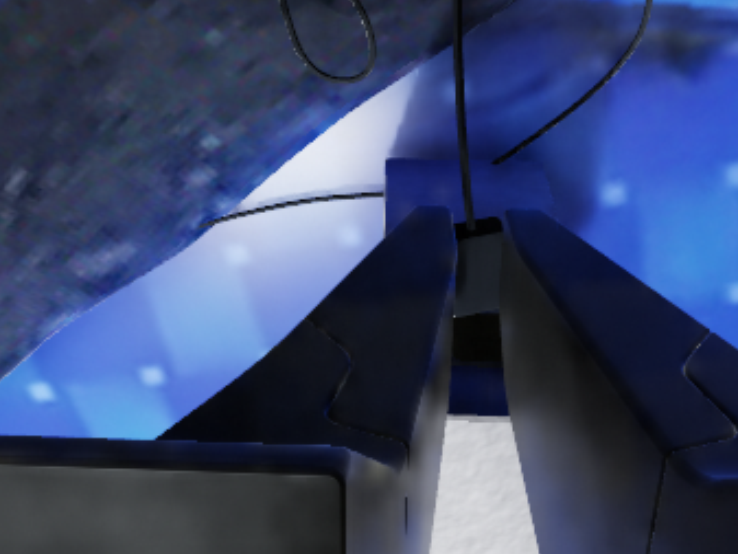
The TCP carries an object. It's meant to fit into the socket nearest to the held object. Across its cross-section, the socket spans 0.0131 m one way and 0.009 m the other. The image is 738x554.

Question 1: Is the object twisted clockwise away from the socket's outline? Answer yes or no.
No
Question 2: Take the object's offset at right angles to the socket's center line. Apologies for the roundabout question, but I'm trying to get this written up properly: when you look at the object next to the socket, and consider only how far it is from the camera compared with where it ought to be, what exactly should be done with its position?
Move it farther from the camera
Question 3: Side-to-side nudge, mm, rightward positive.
3.5 mm
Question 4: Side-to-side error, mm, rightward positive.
-3.5 mm
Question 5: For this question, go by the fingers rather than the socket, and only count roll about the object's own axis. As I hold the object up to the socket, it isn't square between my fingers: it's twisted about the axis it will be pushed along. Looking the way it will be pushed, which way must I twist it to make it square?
Clockwise
